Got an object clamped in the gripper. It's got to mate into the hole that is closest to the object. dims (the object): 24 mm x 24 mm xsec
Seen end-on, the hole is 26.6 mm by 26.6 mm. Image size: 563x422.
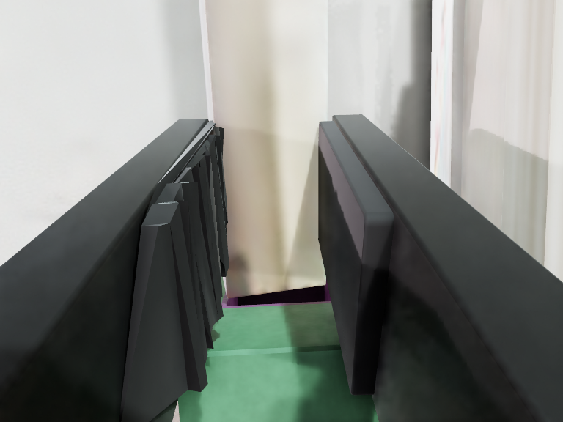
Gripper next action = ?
Swing the object's back end 10° farther from the camera, pivoting on its leading end. Turn it 12° clockwise, as seen from its back end. Move the object 3.4 mm right. Then slide it straight in.

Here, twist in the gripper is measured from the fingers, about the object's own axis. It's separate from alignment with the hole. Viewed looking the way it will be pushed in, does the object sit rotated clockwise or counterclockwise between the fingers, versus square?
counterclockwise

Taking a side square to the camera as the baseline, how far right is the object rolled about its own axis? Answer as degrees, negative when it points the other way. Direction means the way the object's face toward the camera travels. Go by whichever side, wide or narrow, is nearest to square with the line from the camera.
11
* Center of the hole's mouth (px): (281, 285)
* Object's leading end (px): (268, 271)
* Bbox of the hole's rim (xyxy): [225, 270, 339, 306]
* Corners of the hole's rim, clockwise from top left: (236, 274), (323, 270), (339, 300), (225, 306)
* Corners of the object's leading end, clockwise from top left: (218, 258), (299, 249), (326, 285), (227, 299)
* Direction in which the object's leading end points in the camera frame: [0.03, 0.96, 0.28]
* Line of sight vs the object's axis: 65°
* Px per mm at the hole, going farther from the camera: 1.1
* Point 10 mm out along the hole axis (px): (280, 249)
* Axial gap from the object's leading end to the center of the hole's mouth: 4.5 mm
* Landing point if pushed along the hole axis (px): (268, 287)
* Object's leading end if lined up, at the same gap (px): (280, 269)
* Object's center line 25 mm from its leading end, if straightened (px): (263, 176)
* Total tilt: 10°
